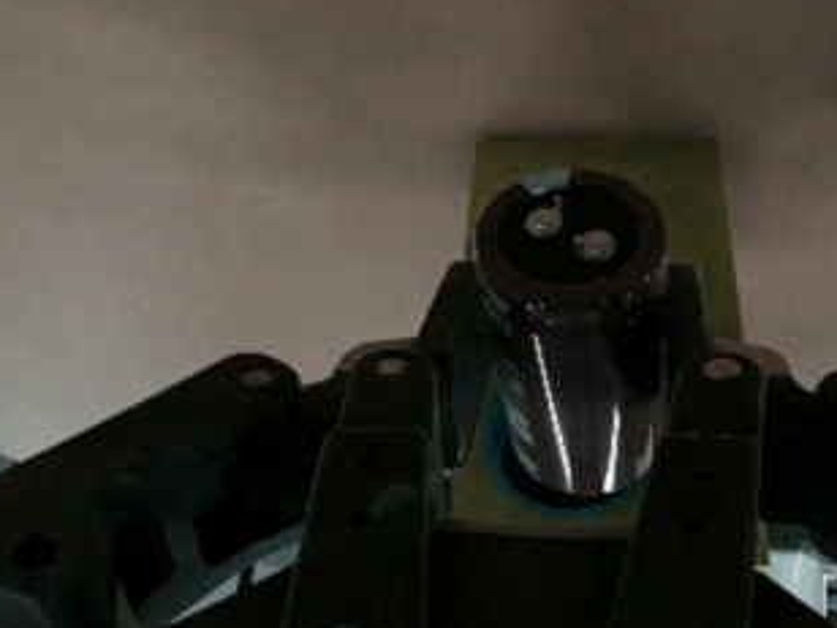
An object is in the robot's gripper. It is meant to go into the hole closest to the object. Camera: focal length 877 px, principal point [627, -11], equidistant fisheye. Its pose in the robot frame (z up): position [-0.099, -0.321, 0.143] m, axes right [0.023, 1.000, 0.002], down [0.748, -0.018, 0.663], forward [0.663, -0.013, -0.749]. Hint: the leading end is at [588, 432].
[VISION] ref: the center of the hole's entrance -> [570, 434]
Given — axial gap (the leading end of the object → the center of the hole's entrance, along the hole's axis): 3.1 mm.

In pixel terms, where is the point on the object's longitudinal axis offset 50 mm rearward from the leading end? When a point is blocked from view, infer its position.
[573, 274]
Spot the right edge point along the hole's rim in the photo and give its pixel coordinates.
[650, 424]
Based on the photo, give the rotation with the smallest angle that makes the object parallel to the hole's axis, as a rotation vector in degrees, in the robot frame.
[0, 12, -1]
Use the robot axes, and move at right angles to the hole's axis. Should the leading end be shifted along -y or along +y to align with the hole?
-y
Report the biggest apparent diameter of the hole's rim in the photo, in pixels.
161 px
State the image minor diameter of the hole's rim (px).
145 px
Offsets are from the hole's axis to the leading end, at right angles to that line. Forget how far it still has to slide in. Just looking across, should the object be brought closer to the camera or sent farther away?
farther away
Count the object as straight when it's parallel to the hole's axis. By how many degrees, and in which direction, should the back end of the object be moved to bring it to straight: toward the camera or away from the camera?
12°, toward the camera
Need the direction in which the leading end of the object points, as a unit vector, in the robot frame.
[0.98, -0.01, 0.20]
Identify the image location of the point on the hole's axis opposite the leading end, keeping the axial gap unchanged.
[570, 429]
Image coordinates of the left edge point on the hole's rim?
[491, 442]
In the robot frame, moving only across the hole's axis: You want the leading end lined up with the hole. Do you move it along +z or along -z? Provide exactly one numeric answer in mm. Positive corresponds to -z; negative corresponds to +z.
1
